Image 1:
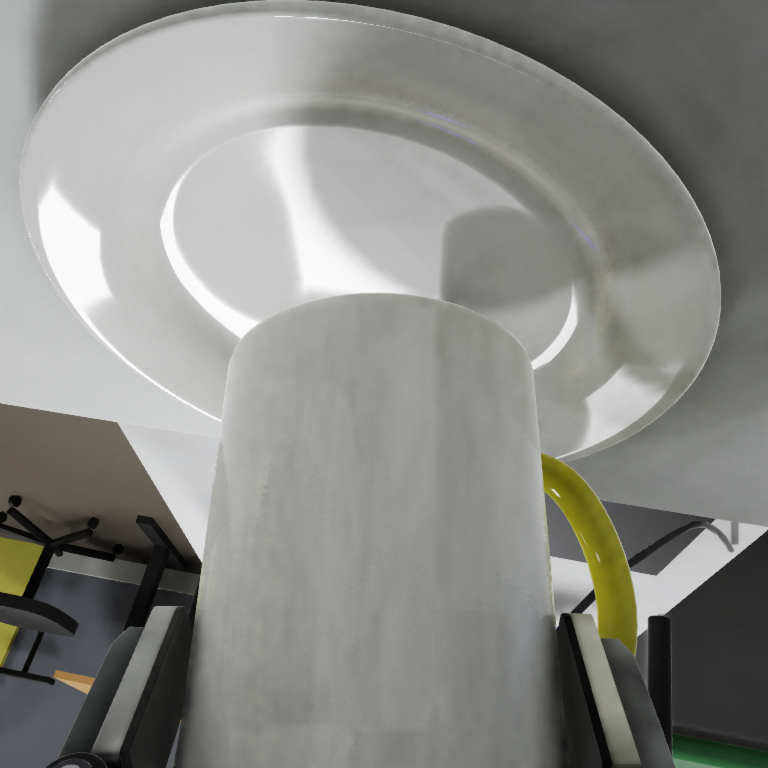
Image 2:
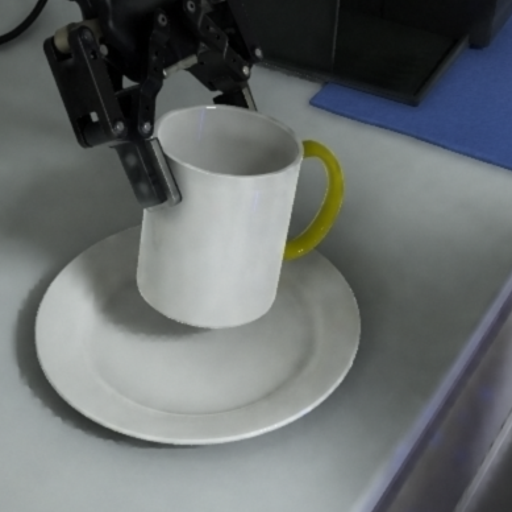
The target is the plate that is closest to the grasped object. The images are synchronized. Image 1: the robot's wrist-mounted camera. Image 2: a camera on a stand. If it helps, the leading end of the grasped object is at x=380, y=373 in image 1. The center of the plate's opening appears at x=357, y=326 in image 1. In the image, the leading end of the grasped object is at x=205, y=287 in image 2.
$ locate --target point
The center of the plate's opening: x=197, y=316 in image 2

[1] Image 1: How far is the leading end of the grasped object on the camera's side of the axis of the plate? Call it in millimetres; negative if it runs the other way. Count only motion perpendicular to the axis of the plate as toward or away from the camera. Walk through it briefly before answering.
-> Image 1: leading end at x=380, y=373, plate at x=357, y=326
Image 2: leading end at x=205, y=287, plate at x=197, y=316
Let g be the gap along the axis, d the offset away from image 1's camera, and s the offset to the right in image 1
s ≈ 9.5 mm
In image 1 it looks 10.8 mm out along the axis: 0.82 g + 0.57 d - 0.02 s = 10.8
In image 2 it looks 16.3 mm out along the axis: 0.73 g - 0.48 d + 0.49 s = 16.3
Solving: g = 14.7 mm, d = -1.9 mm
Answer: 1.9

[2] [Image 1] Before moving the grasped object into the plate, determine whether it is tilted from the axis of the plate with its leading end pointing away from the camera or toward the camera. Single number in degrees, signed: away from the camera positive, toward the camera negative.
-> -2
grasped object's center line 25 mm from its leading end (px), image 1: x=379, y=458
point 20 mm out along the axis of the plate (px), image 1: x=342, y=385
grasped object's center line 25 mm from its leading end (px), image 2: x=211, y=251
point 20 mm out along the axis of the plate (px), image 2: x=196, y=290
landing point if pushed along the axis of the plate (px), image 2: x=206, y=306
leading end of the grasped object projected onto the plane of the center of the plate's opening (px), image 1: x=390, y=330
